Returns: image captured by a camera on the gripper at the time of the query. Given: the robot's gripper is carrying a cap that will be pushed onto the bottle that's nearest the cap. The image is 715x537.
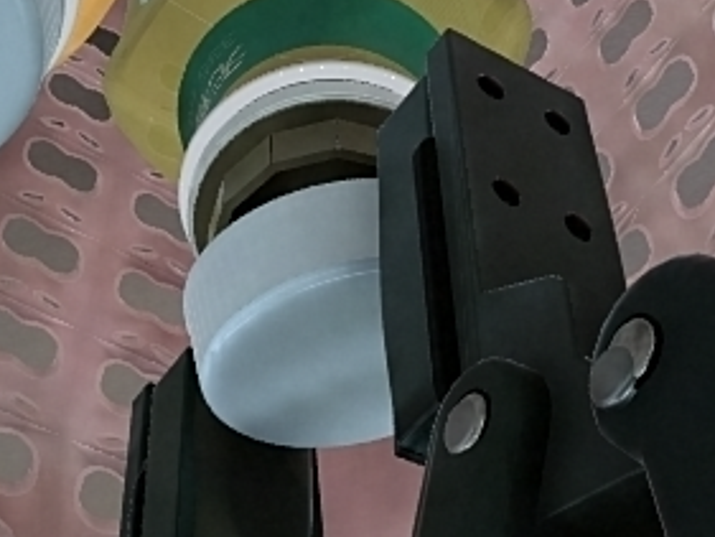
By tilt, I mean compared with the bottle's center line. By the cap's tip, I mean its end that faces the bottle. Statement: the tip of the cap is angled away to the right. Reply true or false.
false
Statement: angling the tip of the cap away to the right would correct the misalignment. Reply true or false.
true
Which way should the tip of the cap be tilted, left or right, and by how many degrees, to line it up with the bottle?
Right, 7 degrees
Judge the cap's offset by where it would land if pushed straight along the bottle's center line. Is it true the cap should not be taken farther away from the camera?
No
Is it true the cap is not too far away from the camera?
Yes
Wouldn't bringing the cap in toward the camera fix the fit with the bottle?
No
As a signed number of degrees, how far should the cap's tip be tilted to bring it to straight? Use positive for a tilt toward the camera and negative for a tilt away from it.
-19°
